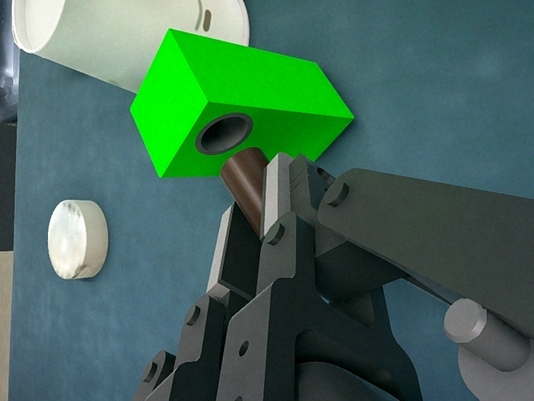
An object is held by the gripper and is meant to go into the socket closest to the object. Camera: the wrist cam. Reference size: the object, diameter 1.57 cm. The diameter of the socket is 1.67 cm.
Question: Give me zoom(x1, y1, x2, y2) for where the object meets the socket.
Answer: zoom(160, 100, 300, 240)
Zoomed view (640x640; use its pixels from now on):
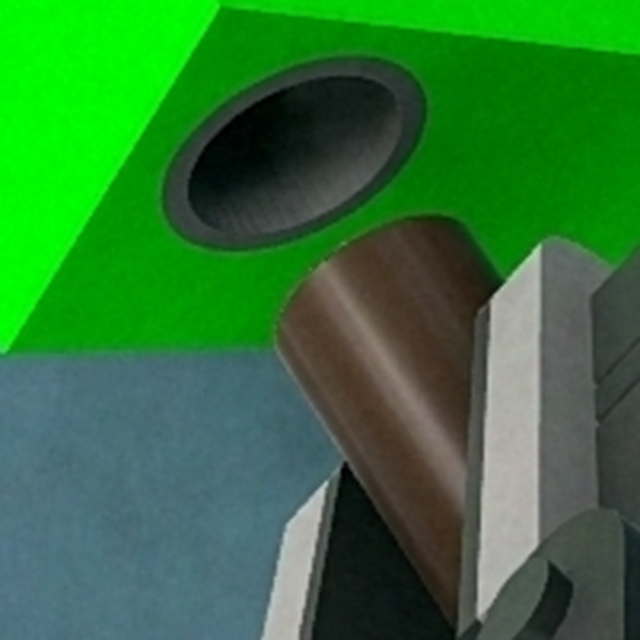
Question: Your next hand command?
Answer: Swing the object's rear end 4° left, pivoting on its leading end. Shift the object 1 mm away from the camera. Then slide it straight in.
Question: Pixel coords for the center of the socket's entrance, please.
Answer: [296, 158]
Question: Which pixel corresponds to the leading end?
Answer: [374, 291]
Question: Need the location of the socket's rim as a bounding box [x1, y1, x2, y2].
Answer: [187, 75, 402, 234]
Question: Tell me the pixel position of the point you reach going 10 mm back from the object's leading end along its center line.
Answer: [445, 401]
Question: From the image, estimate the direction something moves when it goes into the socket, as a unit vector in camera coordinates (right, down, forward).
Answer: [-0.44, -0.81, 0.40]
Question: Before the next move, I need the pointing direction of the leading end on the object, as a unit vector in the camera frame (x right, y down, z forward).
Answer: [-0.50, -0.77, 0.40]
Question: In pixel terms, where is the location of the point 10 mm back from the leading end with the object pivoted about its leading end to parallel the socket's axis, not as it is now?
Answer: [436, 407]
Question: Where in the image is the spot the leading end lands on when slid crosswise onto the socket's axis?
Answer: [372, 300]
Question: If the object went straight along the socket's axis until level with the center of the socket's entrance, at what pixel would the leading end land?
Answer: [297, 148]
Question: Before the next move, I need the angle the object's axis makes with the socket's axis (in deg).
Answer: 4
